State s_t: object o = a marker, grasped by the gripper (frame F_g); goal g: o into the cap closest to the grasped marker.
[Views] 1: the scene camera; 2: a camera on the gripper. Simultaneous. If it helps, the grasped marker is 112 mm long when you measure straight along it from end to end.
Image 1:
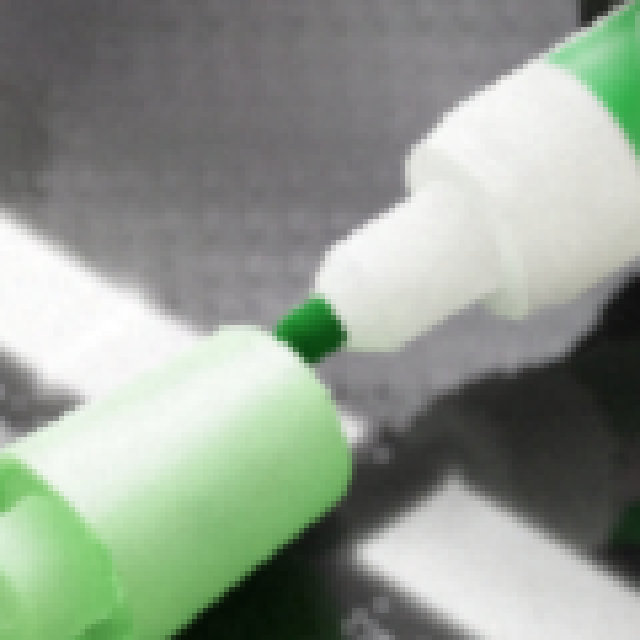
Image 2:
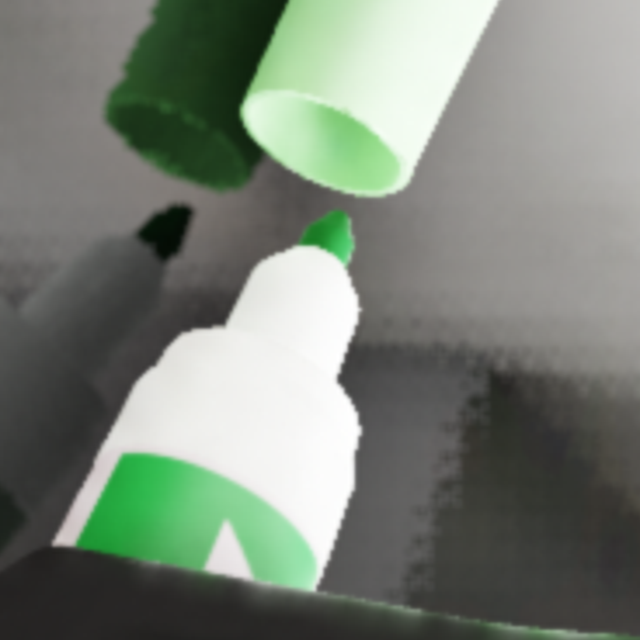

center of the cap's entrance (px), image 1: [276, 417]
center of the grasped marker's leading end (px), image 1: [266, 360]
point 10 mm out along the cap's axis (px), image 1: [370, 355]
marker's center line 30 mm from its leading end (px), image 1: [579, 162]
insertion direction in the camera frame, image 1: [-0.76, 0.50, -0.41]
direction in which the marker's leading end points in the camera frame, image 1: [-0.83, 0.53, -0.15]
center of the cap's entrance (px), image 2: [323, 145]
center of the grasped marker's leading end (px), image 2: [339, 215]
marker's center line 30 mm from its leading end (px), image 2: [203, 525]
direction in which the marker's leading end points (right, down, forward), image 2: [0.35, -0.59, 0.73]
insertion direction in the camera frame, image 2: [0.40, -0.76, 0.52]
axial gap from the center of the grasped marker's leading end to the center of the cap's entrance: 3.9 mm
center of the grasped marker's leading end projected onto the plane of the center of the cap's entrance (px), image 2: [356, 178]
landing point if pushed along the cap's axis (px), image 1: [229, 384]
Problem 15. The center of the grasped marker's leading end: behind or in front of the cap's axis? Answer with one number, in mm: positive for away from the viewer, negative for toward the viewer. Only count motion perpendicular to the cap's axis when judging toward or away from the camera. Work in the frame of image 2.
+3.3
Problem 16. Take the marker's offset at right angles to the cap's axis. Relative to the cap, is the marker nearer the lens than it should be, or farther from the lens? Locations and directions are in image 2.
Farther
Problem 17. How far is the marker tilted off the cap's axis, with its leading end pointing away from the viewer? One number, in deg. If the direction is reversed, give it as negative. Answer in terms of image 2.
+16
